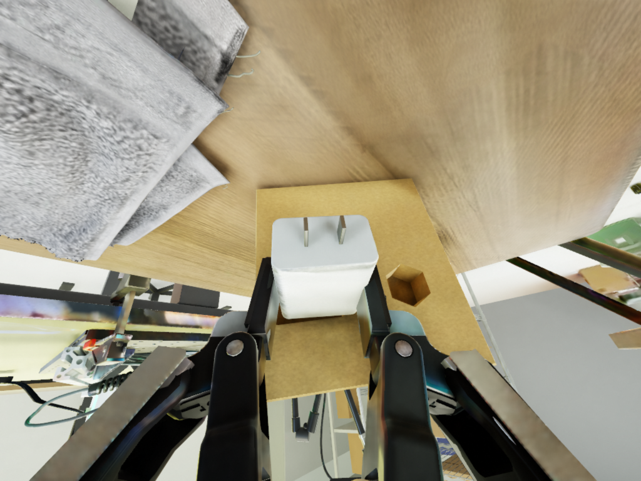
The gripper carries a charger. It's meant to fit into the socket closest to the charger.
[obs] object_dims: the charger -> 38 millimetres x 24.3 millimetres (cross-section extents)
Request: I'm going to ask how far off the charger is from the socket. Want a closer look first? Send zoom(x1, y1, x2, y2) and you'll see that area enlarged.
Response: zoom(220, 210, 380, 370)
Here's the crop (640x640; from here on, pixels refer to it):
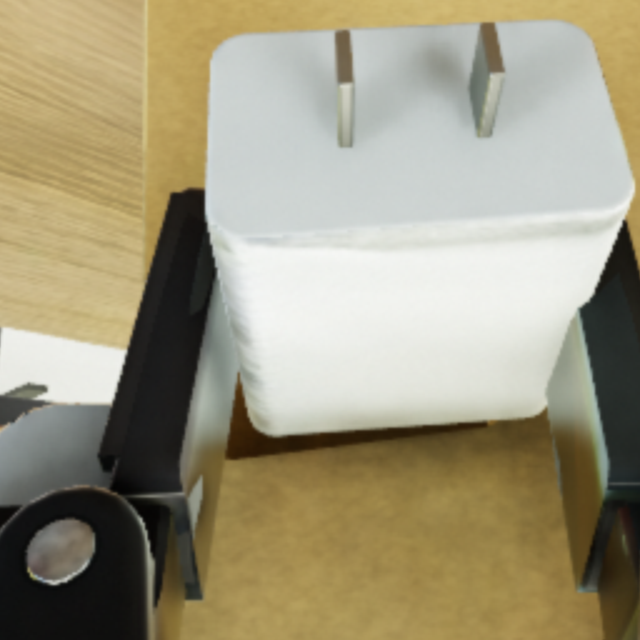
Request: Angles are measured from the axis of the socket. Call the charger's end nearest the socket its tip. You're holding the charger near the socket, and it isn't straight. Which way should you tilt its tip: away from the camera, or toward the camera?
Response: away
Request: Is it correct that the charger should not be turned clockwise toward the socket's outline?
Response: Yes
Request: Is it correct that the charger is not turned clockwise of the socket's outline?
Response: No
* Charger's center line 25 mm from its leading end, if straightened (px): [401, 269]
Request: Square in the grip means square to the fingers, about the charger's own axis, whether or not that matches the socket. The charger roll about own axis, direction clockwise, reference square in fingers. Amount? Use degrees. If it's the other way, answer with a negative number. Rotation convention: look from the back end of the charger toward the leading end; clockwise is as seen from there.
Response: -5.2
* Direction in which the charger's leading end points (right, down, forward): [-0.03, 0.61, 0.79]
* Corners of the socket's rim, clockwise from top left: [200, 272], [476, 241], [510, 424], [204, 463]
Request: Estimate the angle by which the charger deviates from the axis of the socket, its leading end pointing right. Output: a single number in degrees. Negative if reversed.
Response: 0.3
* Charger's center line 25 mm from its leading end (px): [400, 244]
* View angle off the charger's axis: 24.1°
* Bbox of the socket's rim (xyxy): [200, 241, 510, 463]
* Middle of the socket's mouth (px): [349, 345]
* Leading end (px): [393, 339]
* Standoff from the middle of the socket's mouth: 4.6 mm
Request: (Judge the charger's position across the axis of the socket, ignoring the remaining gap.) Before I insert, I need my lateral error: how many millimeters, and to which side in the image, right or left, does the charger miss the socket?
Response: 5.9 mm, right
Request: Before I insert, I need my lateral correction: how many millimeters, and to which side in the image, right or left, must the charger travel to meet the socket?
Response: 5.9 mm, left
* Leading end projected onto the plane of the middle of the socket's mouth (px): [392, 349]
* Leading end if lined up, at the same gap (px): [349, 335]
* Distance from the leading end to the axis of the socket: 5.9 mm
